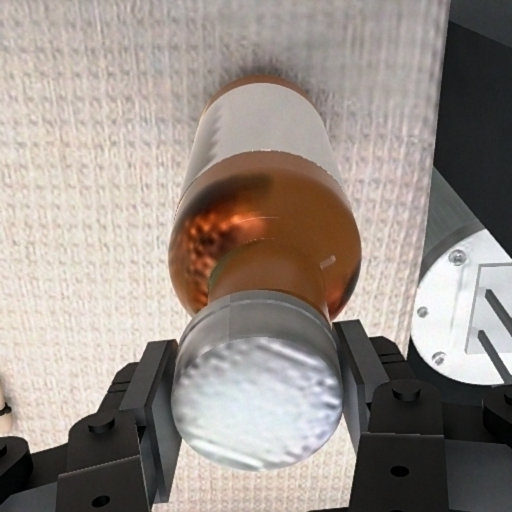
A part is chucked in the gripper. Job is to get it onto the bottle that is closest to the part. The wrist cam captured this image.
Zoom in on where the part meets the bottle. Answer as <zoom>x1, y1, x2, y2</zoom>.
<zoom>180, 200, 440, 460</zoom>
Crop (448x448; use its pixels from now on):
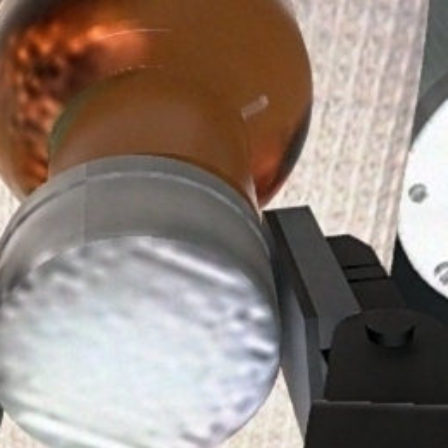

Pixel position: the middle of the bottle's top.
(151, 247)

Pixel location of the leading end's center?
(133, 275)

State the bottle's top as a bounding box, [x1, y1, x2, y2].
[39, 152, 263, 333]

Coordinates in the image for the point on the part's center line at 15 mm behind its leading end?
(137, 340)

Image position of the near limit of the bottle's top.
(145, 152)

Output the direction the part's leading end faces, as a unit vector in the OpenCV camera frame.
[-0.03, -0.43, 0.90]

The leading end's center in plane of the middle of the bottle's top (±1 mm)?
No

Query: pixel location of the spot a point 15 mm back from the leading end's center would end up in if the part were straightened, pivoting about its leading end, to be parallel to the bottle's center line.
(137, 344)

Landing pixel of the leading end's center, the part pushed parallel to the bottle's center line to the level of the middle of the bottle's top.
(131, 249)

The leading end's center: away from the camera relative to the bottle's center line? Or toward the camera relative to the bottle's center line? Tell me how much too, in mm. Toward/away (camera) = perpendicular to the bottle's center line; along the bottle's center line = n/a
Away, 0.1 mm

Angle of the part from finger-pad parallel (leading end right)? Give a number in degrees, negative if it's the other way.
0

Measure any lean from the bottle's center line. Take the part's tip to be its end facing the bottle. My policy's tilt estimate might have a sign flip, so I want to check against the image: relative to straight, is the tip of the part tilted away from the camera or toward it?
The tip is tilted away from the camera.

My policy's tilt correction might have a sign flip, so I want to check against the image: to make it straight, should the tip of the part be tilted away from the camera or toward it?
The tip should be tilted toward the camera.
